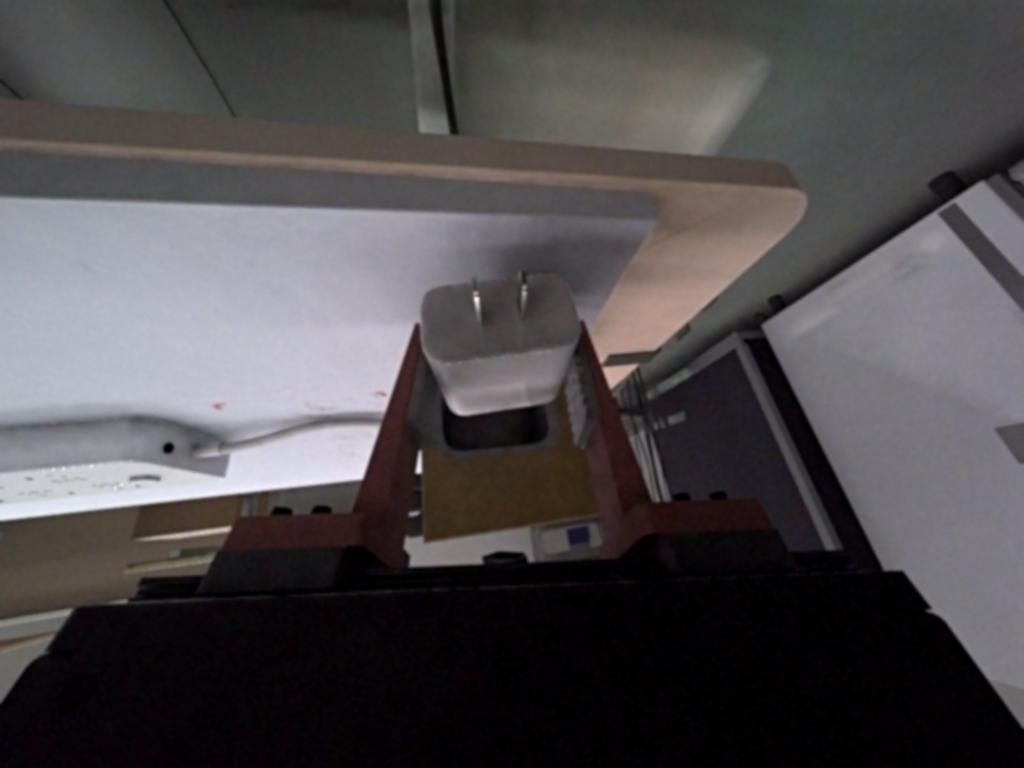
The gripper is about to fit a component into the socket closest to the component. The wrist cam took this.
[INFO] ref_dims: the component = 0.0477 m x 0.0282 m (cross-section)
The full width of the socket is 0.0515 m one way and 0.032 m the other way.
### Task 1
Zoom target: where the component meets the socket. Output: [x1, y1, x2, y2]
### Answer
[340, 230, 590, 480]
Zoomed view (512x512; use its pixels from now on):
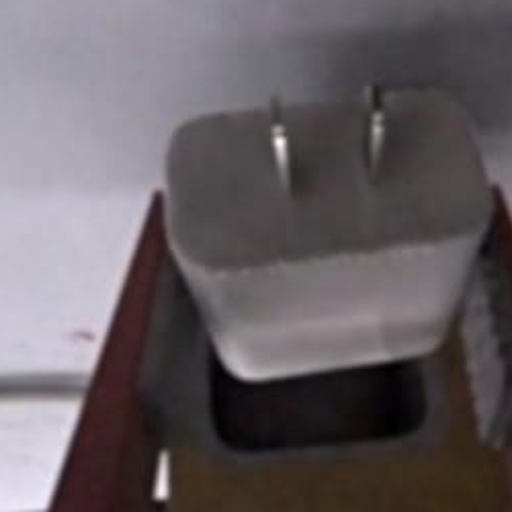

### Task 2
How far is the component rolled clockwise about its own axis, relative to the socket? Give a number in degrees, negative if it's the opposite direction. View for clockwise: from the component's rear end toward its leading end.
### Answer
-1

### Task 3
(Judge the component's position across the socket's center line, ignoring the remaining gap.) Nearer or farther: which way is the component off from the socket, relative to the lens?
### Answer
Farther

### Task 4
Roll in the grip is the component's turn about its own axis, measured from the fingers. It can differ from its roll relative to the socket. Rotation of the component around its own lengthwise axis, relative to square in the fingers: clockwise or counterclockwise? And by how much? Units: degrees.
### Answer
8° counterclockwise

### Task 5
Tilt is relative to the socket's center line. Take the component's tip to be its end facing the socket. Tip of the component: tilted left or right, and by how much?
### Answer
Right by 9°

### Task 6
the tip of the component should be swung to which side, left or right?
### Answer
left
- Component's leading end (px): [330, 309]
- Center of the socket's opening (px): [319, 378]
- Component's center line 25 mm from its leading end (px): [328, 251]
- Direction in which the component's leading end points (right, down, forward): [-0.02, 0.41, 0.91]
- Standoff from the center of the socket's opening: 21.7 mm
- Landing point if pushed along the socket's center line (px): [316, 345]
